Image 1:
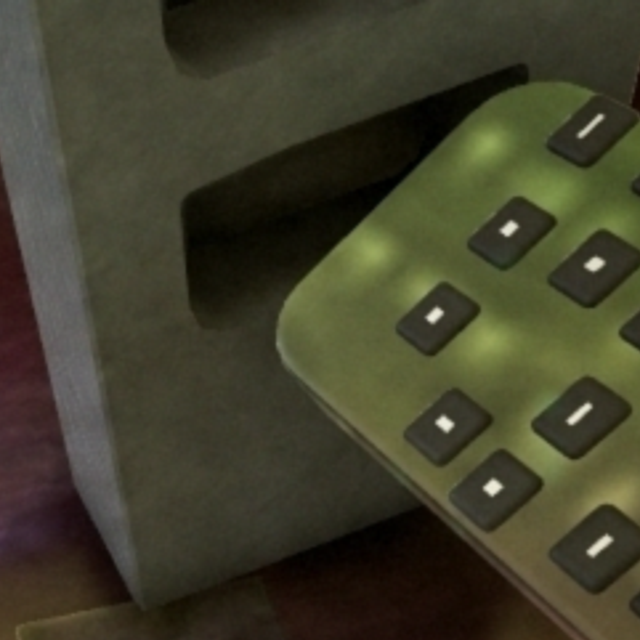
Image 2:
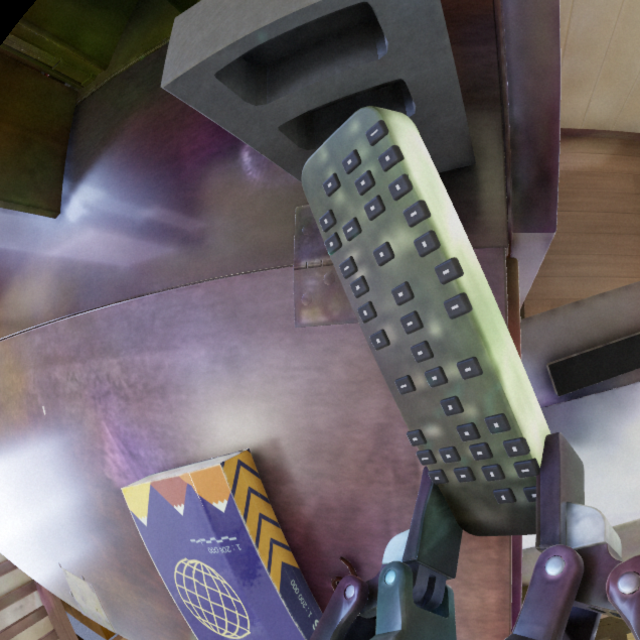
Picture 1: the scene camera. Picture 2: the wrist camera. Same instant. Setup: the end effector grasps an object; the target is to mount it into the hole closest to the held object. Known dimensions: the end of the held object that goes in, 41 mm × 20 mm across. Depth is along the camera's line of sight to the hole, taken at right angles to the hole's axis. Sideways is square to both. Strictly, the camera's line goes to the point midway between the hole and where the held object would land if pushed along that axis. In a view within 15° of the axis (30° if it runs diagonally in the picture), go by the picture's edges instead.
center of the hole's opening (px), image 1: (353, 208)
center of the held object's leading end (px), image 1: (399, 233)
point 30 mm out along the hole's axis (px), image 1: (509, 347)
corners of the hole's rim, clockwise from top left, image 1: (178, 187), (532, 58), (504, 226), (192, 342)
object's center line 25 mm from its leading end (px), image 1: (578, 360)
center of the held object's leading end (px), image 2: (348, 137)
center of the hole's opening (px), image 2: (348, 117)
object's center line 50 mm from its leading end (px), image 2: (405, 268)
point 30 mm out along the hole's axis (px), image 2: (359, 190)
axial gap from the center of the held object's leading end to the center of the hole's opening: 10.0 mm
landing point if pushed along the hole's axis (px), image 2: (345, 114)
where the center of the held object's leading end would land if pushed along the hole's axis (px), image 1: (352, 193)

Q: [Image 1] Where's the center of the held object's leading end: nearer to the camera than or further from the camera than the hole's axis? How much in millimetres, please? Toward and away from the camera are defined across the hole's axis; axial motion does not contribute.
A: nearer, 1.9 mm

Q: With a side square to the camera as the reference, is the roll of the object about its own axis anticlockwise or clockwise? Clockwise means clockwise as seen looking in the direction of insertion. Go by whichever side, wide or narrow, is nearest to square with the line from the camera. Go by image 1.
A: clockwise

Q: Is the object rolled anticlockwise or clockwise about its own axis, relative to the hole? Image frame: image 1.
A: anticlockwise

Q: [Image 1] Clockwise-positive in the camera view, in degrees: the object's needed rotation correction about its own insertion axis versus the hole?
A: 28°

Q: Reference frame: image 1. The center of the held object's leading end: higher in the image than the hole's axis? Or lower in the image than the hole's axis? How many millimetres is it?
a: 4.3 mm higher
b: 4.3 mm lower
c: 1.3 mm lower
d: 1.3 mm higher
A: d

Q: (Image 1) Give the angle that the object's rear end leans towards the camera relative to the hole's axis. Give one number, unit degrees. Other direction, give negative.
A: -12

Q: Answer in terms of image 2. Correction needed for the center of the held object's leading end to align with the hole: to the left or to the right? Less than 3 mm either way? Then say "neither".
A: neither
